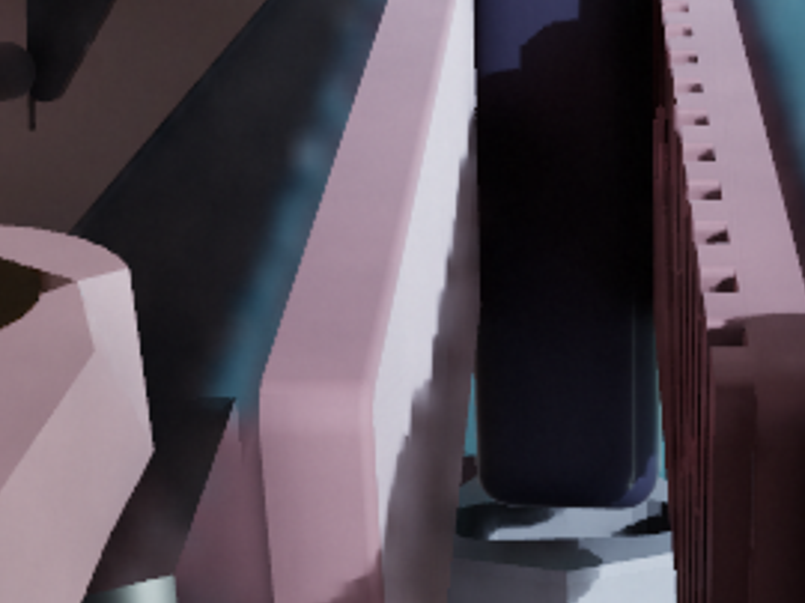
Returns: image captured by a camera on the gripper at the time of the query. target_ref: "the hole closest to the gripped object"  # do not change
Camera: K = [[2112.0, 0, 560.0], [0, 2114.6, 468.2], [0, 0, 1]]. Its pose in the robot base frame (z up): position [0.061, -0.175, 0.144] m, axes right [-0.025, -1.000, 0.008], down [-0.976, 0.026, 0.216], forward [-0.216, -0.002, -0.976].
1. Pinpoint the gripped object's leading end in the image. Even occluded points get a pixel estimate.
[570, 500]
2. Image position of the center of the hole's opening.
[565, 518]
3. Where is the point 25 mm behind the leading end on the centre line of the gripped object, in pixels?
[564, 40]
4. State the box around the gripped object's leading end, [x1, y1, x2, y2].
[479, 483, 659, 518]
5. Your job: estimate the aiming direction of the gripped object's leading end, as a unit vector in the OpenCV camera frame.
[0.01, 0.96, 0.29]
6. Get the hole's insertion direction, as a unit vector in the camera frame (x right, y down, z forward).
[0.02, 0.98, 0.22]
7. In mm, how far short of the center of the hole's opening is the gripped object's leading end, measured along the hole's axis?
1.6 mm
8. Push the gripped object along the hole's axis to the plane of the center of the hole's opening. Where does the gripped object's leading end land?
[570, 528]
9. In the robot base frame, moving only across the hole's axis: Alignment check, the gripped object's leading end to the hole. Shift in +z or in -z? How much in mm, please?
-z, 2.3 mm
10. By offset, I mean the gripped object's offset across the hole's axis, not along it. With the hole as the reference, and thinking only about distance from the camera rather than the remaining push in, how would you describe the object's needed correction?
Further from the camera
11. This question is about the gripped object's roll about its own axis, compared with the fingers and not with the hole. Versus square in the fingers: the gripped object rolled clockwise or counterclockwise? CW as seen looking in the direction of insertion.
Clockwise
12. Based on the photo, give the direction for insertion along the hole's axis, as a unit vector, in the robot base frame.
[-1.00, 0.00, 0.00]
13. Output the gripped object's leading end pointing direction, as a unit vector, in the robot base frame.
[-1.00, 0.01, -0.08]
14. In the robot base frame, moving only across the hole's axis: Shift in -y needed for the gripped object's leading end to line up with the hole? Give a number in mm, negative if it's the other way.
-0.3
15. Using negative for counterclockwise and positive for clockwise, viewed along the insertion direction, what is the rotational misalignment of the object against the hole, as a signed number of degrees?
+8°
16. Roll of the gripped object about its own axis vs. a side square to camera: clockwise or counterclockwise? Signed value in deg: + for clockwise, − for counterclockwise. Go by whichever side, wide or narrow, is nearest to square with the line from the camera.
+8
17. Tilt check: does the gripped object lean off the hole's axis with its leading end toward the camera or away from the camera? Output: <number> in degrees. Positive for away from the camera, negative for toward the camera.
+5
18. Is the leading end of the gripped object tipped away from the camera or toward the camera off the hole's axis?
Away
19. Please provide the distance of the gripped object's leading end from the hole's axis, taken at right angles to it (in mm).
2.4 mm
